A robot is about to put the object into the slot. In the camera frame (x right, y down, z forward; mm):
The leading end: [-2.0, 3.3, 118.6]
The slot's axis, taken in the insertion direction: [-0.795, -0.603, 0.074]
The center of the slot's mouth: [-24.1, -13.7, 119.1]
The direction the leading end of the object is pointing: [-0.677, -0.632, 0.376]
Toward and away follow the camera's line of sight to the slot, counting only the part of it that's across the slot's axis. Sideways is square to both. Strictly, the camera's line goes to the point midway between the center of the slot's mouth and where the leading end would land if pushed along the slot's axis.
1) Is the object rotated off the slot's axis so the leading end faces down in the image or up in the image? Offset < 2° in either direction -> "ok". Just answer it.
Up
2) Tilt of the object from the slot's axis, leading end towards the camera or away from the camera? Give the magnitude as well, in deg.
Away, 17.8°
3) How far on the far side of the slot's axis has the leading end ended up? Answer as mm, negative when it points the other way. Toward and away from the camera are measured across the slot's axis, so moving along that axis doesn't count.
+2
